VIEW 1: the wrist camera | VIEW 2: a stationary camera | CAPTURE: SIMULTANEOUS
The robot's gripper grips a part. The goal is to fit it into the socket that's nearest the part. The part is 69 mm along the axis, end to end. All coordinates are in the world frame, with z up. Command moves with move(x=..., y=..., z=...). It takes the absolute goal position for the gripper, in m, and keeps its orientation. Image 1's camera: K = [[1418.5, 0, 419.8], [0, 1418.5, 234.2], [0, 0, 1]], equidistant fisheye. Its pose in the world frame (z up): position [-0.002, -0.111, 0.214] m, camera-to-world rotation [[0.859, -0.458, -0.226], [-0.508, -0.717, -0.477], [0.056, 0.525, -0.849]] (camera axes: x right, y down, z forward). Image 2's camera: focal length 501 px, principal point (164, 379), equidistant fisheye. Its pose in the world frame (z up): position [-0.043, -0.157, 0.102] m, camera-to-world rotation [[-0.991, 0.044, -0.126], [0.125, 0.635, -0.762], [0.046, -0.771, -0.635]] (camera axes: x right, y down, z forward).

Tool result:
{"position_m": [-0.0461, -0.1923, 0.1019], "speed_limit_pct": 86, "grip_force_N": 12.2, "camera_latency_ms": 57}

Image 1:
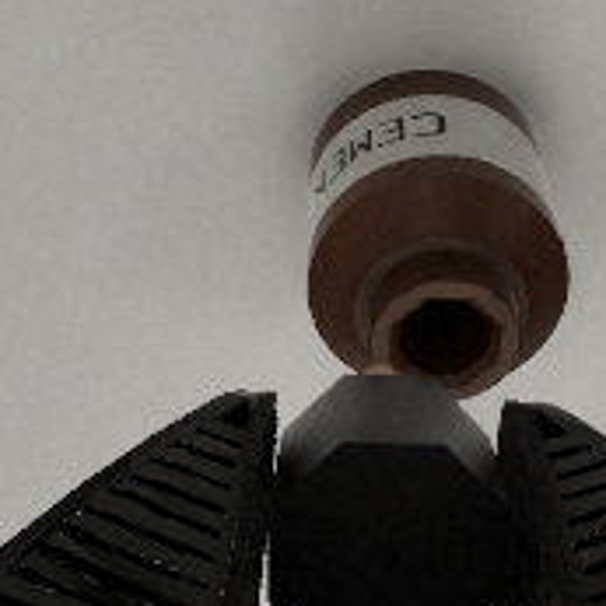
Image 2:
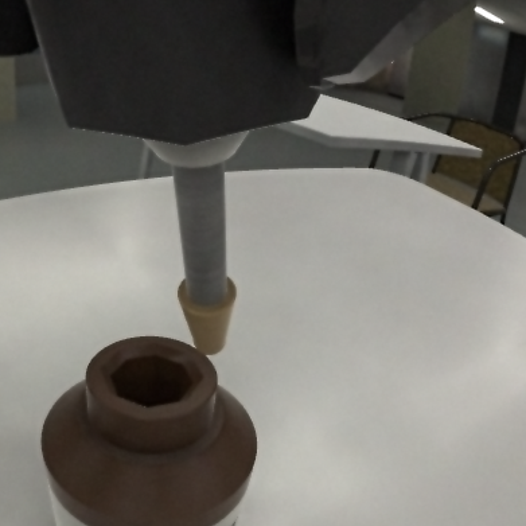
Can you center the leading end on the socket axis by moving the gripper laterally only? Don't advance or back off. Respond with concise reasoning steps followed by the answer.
Now at [-0.0461, -0.1923, 0.1019]
Move by [0.0077, -0.0062, 0.0000]
x: -0.0461 + 0.0077 = -0.0384
y: -0.1923 - 0.0062 = -0.1985
z: 0.1019 + 0.0000 = 0.1019
Final answer: move(x=-0.0384, y=-0.1985, z=0.1019)

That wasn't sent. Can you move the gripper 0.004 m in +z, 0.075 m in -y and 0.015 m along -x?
move(x=-0.0611, y=-0.2673, z=0.1059)

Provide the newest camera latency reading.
57 ms
